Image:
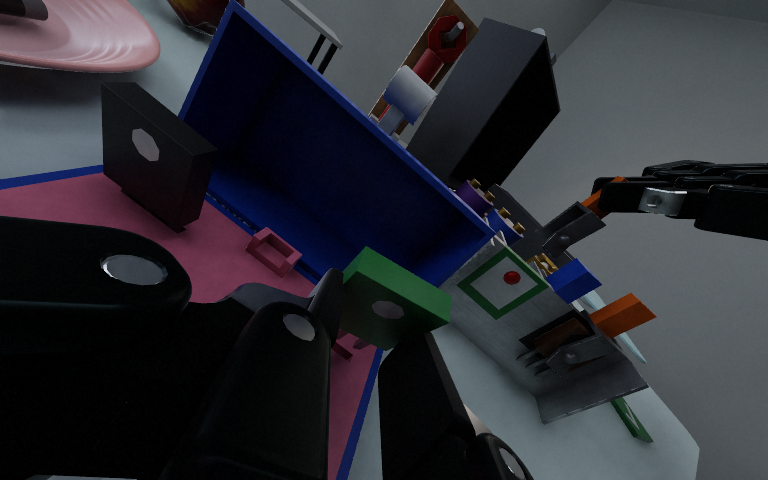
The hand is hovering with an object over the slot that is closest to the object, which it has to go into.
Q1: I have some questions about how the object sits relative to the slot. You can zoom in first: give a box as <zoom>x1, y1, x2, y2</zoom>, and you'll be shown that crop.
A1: <zoom>240, 190, 450, 400</zoom>
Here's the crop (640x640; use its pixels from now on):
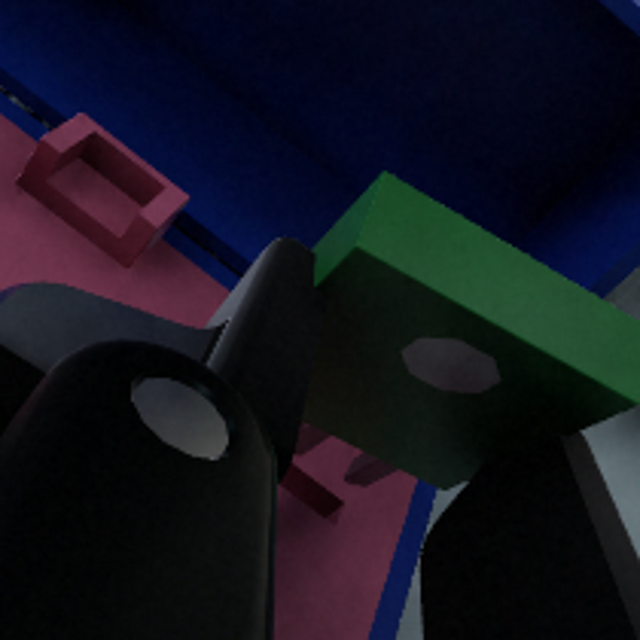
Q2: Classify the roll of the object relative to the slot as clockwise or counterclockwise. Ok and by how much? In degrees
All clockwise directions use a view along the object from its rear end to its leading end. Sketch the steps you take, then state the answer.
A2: Across its leading end, its midline runs from (212, 414) to (353, 481)
Matched to the slot, that would run from (220, 401) to (347, 495)
So it's rolled about 11° counterclockwise
Final answer: counterclockwise, 11°
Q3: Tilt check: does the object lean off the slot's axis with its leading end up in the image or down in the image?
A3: up
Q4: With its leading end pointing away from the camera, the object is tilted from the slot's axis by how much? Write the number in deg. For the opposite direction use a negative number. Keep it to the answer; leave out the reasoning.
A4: +15
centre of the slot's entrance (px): (270, 461)
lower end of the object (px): (284, 448)
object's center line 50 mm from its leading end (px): (489, 305)
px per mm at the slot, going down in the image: 7.4
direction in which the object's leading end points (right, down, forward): [-0.51, 0.52, 0.69]
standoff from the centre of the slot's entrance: 3.2 mm
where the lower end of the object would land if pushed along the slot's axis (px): (272, 459)
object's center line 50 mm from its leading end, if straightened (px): (527, 226)
